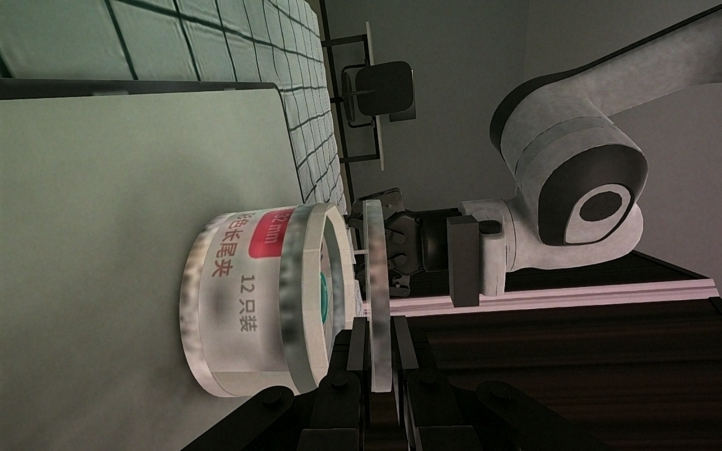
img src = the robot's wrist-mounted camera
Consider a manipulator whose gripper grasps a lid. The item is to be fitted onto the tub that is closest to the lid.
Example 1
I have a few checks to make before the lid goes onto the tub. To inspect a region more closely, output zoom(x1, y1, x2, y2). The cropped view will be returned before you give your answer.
zoom(230, 130, 530, 430)
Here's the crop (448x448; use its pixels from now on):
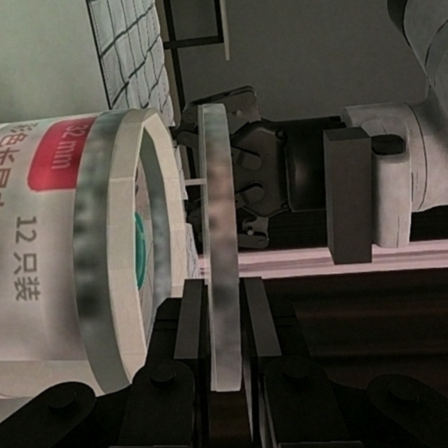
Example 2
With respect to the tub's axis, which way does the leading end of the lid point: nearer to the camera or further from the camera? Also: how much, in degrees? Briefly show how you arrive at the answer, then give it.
If it were straight, the lid would be seen about 84° from end-on
It's seen about 89° from end-on
Its back end leans 89 - 84 = 5° further from the camera, so its leading end points nearer to the camera
So: 5° nearer
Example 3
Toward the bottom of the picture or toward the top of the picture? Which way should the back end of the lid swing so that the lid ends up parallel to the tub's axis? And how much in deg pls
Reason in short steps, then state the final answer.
Leading end at (204, 239)
10 mm back along its center line: (231, 238)
If it were straight, that would be at (231, 237)
The difference has a component of 0.7 px toward the bottom of the picture
At about 2.7 px/mm, that's 0.7 / 2.7 = 0.3 mm
Its back end leans asin(0.3 / 10) = 2° that way, so its leading end points toward the top of the picture
So: 2° up
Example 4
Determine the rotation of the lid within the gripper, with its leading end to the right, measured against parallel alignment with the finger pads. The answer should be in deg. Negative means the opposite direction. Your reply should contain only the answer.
-89
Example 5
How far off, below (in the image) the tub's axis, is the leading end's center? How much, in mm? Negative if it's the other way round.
-1.3
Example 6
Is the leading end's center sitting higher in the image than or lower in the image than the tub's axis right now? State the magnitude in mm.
1.3 mm higher
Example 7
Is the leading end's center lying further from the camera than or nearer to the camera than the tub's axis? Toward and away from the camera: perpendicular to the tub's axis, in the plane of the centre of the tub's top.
further
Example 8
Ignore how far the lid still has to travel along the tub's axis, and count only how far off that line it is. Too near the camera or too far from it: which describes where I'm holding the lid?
Too far from it.
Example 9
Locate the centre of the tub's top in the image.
(167, 245)
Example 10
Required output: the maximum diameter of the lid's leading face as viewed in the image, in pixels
285
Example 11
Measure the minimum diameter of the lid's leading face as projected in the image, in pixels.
4
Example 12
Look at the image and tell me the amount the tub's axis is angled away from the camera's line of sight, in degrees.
79
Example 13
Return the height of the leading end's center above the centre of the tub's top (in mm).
12.8
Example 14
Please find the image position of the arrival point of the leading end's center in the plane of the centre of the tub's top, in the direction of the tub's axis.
(171, 241)
